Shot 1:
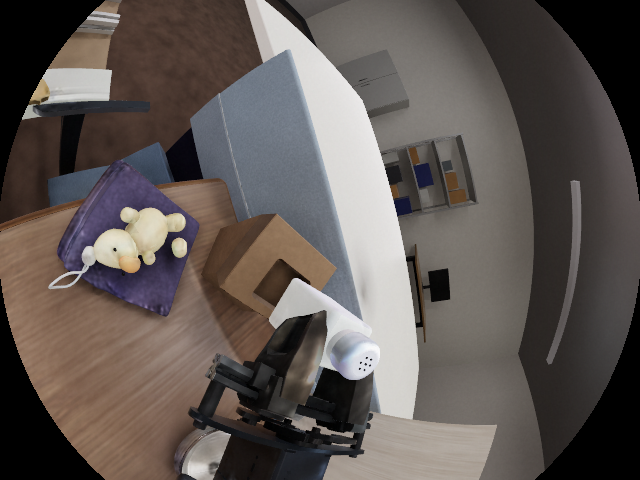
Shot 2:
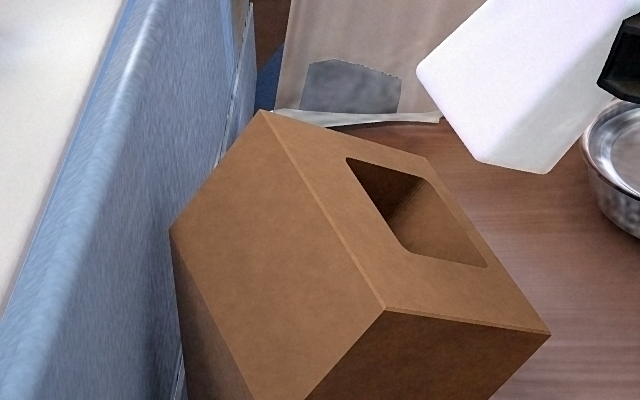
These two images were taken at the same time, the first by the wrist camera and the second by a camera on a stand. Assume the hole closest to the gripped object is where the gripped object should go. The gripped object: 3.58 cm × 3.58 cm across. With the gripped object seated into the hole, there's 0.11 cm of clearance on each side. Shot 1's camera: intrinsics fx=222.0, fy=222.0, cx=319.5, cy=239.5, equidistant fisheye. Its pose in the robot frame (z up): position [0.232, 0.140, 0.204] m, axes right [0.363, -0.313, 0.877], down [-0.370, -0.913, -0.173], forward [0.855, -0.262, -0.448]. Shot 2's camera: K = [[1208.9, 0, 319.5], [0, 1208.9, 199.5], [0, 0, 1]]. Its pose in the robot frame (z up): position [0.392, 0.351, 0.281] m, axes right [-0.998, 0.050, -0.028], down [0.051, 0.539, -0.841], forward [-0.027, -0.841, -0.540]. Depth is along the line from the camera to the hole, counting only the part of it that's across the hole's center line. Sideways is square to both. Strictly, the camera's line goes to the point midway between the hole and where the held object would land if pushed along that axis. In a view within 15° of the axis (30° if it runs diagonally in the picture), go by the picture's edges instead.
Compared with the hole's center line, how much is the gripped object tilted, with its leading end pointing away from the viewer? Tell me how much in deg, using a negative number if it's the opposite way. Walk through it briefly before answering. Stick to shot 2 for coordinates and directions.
If it were straight, the gripped object would be seen about 73° from end-on
It's seen about 71° from end-on
Its rear end leans 73 - 71 = 2° toward the viewer, so its leading end points away from the viewer
Answer: +2
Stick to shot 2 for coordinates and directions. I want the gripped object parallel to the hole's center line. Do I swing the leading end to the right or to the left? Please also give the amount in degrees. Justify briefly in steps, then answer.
Leading end at (477, 126)
30 mm back along its center line: (552, 48)
If it were straight, that would be at (548, 43)
The difference has a component of 6.0 px to the right
At about 3.76 px/mm, that's 6.0 / 3.76 = 1.6 mm
Its rear end leans asin(1.6 / 30) = 3° that way, so its leading end points to the left
Answer: Right, 3°
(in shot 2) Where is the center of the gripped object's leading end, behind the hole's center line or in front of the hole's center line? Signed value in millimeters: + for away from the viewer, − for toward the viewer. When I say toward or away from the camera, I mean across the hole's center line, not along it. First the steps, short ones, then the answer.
Shot 2: leading end at (477, 126), hole at (417, 212)
Shot 1: leading end at (300, 308), hole at (282, 289)
Let g be the gap along the axis, d the offset away from shot 2's camera, and s the offset to the right in shot 2
s ≈ -3.1 mm
In shot 2 it looks 29.1 mm out along the axis: 0.93 g + 0.37 d = 29.1
In shot 1 it looks 2.5 mm across the axis (down is positive): 0.76 d + 0.65 s = 2.5
Solving: g = 28.9 mm, d = 5.9 mm
Answer: +5.9
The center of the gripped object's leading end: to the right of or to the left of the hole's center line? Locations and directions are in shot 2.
Left
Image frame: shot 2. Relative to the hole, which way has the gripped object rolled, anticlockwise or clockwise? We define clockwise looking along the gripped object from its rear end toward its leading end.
Anticlockwise
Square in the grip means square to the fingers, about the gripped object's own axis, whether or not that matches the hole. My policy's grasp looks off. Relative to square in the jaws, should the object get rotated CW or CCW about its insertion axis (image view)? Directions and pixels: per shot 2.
CW
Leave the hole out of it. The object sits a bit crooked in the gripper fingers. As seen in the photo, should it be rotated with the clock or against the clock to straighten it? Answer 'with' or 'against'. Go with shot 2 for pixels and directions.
with
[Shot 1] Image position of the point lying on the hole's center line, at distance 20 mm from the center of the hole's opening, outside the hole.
(291, 297)
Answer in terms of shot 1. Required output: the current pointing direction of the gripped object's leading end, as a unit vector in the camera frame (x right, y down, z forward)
[-0.44, -0.06, 0.90]
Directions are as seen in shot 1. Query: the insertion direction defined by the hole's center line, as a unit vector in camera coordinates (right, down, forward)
[-0.49, -0.09, 0.87]
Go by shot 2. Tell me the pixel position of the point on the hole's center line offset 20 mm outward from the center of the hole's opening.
(461, 161)
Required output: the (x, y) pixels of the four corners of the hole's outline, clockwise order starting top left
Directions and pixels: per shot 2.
(341, 155), (427, 179), (492, 269), (405, 252)
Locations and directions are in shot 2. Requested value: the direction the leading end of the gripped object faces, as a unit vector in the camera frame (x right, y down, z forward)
[-0.61, 0.66, 0.44]
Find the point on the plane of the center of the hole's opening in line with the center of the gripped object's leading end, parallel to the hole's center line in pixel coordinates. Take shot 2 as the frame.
(414, 199)
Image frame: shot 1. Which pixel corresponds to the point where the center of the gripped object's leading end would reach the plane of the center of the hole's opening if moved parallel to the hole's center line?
(285, 296)
